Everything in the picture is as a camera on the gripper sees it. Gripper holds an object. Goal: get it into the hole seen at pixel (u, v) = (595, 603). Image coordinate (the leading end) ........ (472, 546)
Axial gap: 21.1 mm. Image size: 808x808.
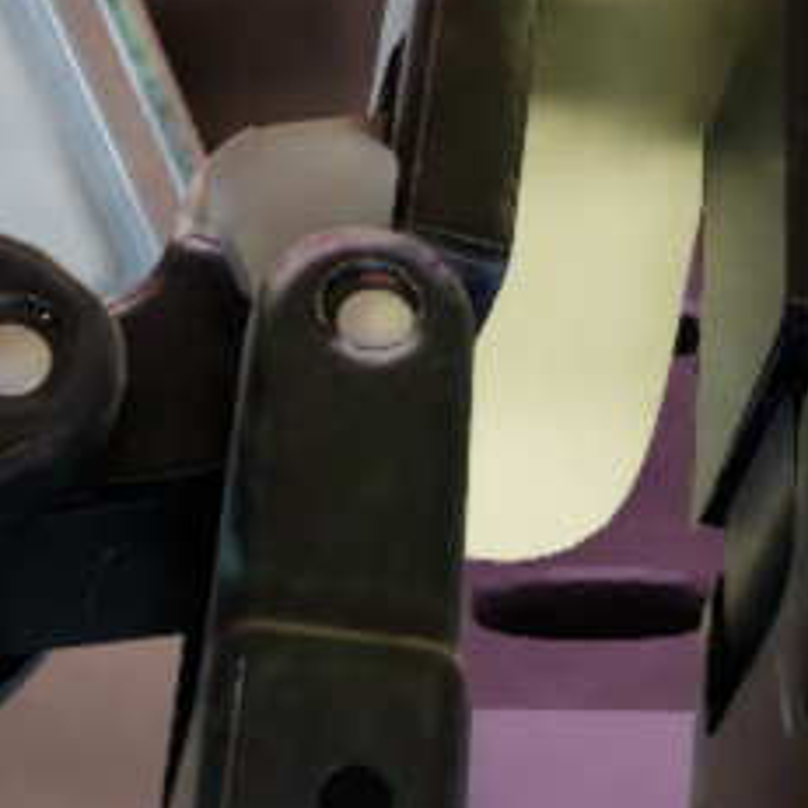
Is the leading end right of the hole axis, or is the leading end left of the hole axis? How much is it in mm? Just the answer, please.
left, 10.1 mm
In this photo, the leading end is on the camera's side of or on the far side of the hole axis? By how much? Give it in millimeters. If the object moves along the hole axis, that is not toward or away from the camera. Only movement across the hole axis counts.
camera's side, 3.6 mm
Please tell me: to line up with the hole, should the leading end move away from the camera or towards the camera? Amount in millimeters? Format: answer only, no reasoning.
away, 3.6 mm
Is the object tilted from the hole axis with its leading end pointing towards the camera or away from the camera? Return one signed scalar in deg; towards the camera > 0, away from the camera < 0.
1
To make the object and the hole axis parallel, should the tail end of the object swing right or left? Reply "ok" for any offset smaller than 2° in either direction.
left
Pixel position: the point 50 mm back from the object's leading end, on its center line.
(588, 178)
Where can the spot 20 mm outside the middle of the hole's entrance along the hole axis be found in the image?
(581, 494)
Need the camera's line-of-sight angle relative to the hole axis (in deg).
27°
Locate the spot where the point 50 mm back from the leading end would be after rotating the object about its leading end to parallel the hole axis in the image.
(407, 205)
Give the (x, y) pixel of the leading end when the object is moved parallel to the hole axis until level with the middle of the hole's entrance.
(494, 659)
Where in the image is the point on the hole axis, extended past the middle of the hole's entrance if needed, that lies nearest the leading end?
(580, 488)
